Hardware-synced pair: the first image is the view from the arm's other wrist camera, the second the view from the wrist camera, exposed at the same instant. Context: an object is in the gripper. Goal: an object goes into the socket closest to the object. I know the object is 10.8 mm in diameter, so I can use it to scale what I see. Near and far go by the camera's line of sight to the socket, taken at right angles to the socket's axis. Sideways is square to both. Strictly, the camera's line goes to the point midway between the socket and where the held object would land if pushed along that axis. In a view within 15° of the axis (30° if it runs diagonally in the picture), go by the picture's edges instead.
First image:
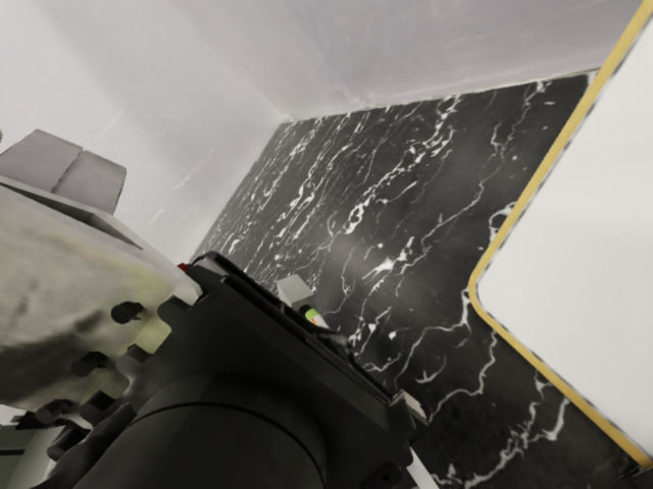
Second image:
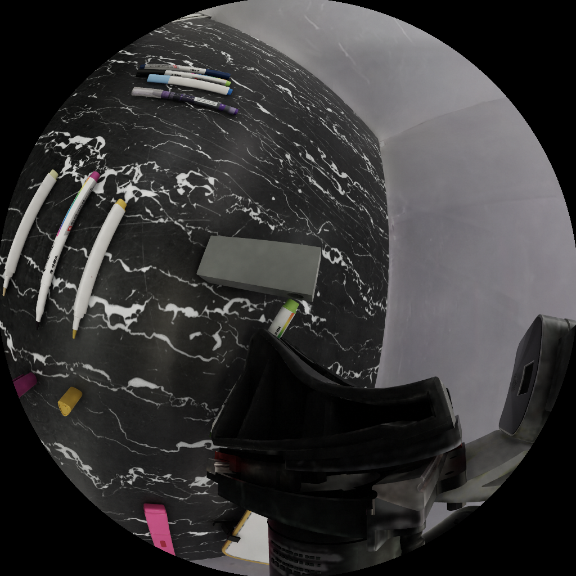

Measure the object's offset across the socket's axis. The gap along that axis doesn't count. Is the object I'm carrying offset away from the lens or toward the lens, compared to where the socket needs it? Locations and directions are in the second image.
It's offset away from the lens.
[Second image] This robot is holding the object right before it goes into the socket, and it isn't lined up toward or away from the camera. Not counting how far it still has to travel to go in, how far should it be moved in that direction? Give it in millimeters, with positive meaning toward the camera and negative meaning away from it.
+2.8 mm
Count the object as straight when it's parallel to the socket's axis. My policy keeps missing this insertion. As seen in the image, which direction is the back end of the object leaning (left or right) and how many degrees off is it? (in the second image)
Left, 19 degrees
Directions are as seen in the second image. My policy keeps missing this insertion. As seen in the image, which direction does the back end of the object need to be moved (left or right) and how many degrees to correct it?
Right, 19 degrees
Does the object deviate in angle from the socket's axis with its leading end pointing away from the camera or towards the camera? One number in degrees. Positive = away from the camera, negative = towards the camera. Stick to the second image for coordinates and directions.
-8
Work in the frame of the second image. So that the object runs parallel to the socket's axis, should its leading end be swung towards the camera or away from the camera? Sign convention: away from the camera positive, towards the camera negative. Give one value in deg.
8
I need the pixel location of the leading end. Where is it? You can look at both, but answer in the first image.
(309, 312)
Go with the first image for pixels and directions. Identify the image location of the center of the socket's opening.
(304, 310)
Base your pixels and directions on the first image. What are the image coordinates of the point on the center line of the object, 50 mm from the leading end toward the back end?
(348, 369)
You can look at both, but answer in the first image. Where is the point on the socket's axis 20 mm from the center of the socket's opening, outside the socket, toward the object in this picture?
(316, 326)
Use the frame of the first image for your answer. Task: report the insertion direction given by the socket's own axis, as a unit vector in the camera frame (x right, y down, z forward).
[-0.48, -0.35, 0.80]
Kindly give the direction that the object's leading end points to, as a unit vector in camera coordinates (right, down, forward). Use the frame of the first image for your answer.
[-0.56, -0.60, 0.57]
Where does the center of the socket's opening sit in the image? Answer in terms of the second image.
(295, 295)
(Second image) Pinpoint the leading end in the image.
(294, 301)
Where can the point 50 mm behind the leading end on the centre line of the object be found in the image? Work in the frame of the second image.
(258, 360)
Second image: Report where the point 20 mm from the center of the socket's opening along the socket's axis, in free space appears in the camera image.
(289, 323)
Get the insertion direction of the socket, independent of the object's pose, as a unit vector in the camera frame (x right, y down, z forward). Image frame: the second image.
[0.22, -0.94, 0.27]
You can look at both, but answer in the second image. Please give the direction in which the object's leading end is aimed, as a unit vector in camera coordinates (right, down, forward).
[0.51, -0.85, 0.10]
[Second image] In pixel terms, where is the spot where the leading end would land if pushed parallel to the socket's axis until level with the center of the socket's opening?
(295, 296)
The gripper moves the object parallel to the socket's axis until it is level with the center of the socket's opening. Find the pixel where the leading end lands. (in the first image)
(308, 310)
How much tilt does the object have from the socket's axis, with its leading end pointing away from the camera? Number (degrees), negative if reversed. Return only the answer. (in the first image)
-20
